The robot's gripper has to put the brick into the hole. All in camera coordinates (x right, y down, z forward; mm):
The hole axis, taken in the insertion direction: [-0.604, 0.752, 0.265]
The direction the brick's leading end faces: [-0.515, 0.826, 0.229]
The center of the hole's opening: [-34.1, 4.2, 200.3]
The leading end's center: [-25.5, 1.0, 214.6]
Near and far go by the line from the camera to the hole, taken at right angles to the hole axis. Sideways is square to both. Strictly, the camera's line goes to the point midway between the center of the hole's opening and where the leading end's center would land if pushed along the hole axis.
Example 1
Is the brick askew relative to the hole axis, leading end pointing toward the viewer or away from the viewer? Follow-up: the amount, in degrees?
toward, 3°
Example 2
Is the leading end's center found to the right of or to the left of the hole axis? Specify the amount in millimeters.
right, 6.4 mm
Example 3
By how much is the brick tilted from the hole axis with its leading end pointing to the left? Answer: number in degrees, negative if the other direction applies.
-6
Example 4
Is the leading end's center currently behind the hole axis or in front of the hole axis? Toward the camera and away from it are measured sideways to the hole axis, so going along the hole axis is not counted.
behind
